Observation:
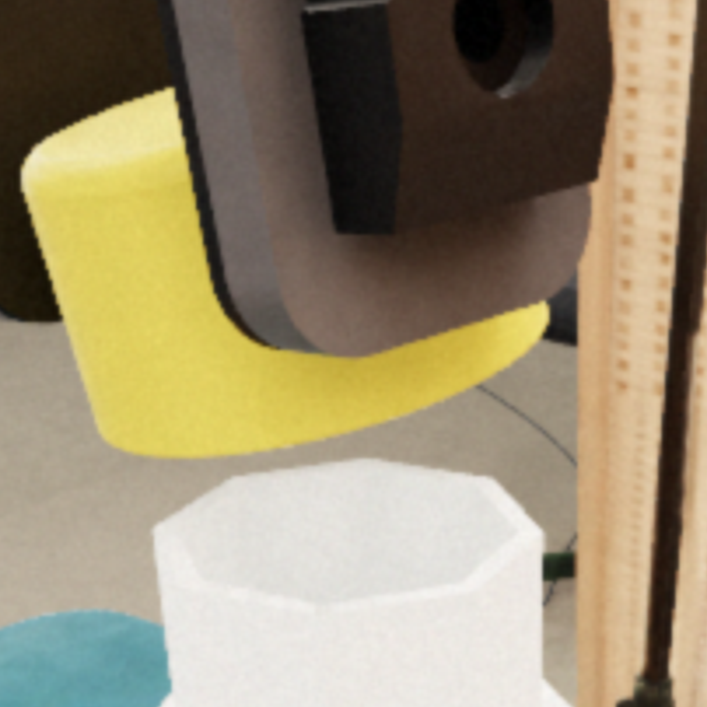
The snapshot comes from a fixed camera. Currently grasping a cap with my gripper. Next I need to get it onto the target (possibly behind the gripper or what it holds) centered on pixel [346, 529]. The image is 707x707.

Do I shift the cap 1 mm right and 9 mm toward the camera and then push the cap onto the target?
Not yet. Tilt the cap's rear end 11 degrees right and 2 degrees toward the camera, pivoting on its bottom. Then make that move, and push it straight on.
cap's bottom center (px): (322,368)
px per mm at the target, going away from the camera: 6.0
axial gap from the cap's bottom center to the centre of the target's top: 8 mm
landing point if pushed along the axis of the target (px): (328,480)
